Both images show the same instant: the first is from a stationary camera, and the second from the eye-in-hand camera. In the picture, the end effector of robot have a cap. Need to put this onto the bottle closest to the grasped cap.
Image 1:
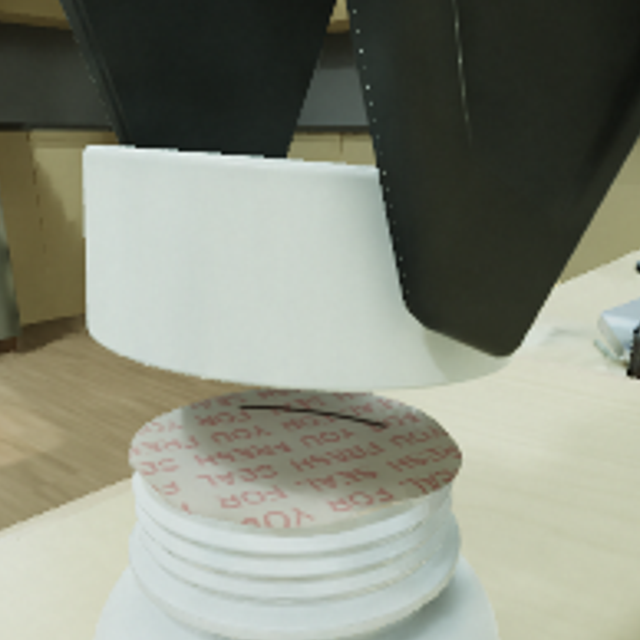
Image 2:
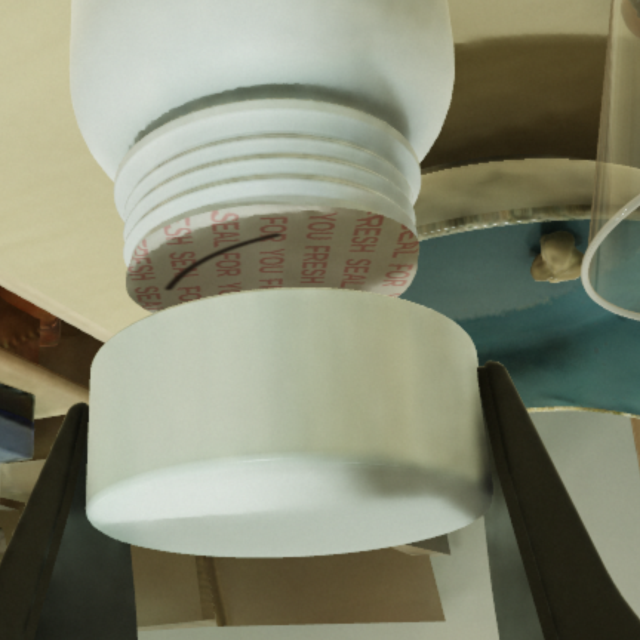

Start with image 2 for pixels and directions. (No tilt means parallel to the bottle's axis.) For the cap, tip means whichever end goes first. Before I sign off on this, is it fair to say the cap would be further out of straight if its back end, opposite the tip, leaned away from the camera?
No

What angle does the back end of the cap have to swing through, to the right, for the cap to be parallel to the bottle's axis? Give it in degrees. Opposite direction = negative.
0

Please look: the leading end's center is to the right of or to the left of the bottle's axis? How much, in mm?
0 mm

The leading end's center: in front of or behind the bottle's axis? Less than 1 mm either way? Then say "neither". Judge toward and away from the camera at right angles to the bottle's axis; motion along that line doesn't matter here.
In front
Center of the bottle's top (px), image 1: (293, 441)
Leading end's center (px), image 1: (306, 329)
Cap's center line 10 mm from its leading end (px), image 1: (312, 234)
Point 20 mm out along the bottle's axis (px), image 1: (289, 264)
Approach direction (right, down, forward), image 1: [-0.01, 0.94, 0.35]
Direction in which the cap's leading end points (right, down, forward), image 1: [-0.08, 0.95, 0.31]
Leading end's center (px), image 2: (282, 376)
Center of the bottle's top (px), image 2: (274, 281)
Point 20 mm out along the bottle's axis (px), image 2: (282, 438)
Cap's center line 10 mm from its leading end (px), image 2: (286, 458)
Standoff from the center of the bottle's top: 13 mm
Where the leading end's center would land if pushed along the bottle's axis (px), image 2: (276, 276)
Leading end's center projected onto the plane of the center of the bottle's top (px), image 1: (307, 439)
